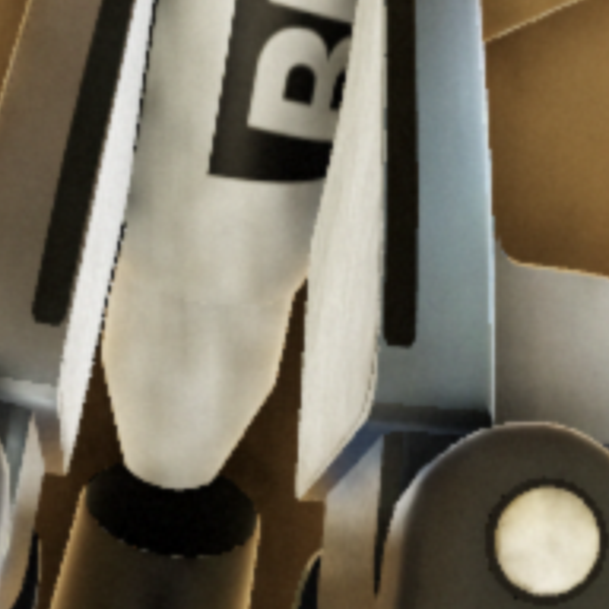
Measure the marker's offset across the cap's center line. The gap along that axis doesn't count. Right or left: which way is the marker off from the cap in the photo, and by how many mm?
Left, 0.8 mm

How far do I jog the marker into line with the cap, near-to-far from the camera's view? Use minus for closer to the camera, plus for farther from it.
-2.6 mm

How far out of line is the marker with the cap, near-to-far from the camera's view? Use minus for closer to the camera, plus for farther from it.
+2.6 mm

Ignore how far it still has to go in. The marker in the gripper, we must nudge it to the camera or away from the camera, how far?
To the camera, 2.6 mm.
